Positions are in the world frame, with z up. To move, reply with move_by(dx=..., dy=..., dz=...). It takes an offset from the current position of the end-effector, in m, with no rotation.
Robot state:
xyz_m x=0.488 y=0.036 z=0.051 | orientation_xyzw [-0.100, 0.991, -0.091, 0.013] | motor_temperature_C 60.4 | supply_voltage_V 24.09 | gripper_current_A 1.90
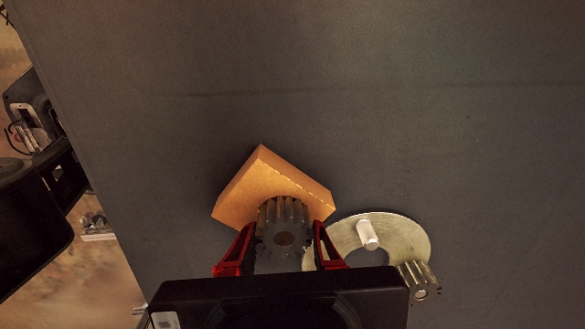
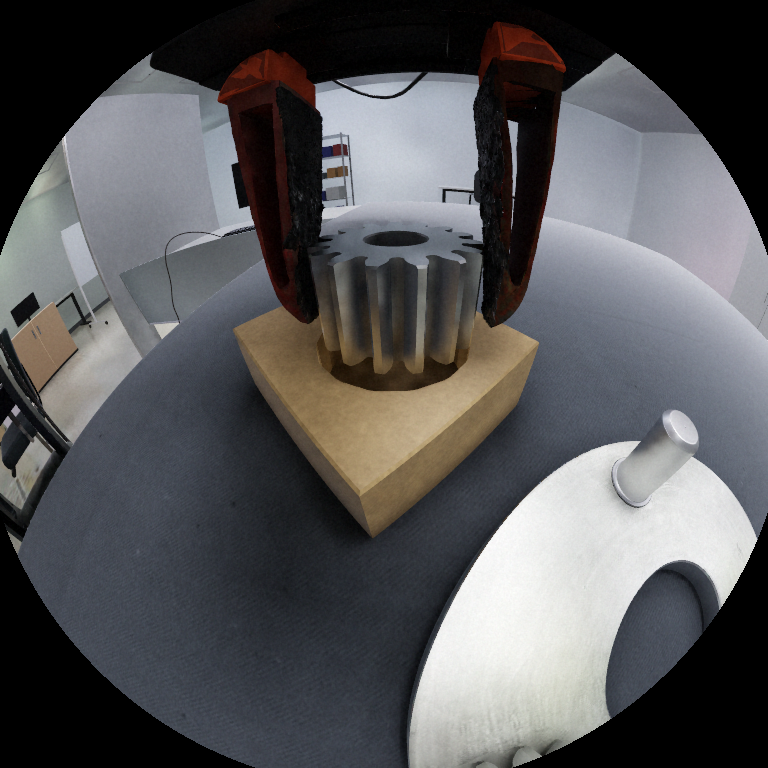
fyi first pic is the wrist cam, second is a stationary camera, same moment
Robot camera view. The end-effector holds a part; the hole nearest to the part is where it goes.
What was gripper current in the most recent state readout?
1.90 A
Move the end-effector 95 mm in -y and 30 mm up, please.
move_by(dx=0.000, dy=-0.095, dz=0.030)
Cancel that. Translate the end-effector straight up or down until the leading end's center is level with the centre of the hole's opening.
move_by(dx=0.000, dy=0.000, dz=-0.002)
